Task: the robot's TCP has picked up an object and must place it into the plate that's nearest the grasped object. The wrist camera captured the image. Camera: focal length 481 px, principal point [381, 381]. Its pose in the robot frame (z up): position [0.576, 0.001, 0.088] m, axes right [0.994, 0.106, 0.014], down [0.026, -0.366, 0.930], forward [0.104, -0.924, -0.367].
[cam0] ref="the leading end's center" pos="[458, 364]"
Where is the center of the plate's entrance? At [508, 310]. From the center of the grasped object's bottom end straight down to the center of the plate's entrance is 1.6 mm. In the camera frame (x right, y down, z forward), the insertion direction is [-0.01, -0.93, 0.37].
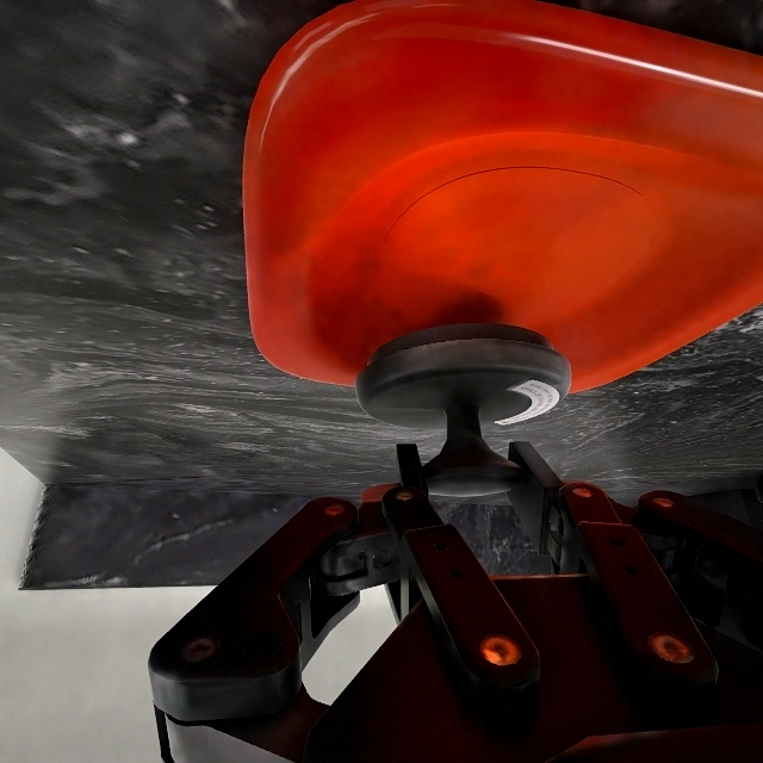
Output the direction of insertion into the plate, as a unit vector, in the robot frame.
[0.00, 0.00, -1.00]
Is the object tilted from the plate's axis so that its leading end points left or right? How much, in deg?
0°
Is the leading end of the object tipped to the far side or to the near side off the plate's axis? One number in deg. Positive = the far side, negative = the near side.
-2
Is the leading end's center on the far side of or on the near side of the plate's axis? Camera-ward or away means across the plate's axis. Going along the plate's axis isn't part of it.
far side
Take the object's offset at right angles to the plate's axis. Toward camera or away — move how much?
32.8 mm toward the camera.
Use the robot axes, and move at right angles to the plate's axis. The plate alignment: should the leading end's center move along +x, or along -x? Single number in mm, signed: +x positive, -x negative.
5.9
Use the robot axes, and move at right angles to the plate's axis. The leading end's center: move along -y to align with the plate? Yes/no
no
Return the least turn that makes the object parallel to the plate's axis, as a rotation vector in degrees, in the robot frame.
[-2, -1, 0]
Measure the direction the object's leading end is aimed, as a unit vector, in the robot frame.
[-0.01, 0.03, -1.00]
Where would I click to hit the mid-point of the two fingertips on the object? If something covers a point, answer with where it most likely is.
[461, 467]
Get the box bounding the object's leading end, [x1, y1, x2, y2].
[367, 322, 553, 393]
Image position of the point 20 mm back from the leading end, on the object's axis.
[462, 417]
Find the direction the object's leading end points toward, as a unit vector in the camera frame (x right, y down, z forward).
[-0.02, -0.94, 0.34]
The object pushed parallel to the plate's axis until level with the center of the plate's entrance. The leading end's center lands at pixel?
[457, 360]
